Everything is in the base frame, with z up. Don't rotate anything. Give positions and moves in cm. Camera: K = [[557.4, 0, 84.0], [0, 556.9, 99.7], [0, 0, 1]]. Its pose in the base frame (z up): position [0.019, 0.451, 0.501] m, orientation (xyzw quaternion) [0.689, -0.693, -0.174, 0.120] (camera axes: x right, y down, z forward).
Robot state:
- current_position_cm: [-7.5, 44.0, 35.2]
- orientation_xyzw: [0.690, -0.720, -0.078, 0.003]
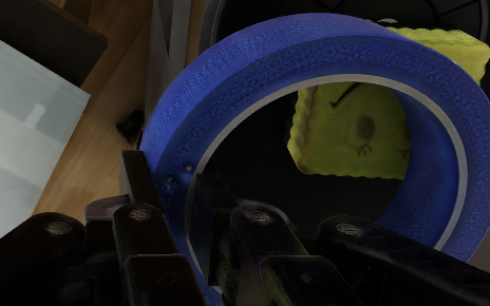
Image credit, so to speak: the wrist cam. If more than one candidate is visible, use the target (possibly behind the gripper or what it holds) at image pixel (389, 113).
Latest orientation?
[0.690, -0.720, -0.078, 0.003]
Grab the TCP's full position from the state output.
[-7.5, 44.0, 35.2]
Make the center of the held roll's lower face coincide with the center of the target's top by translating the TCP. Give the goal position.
[-5.9, 40.9, 34.4]
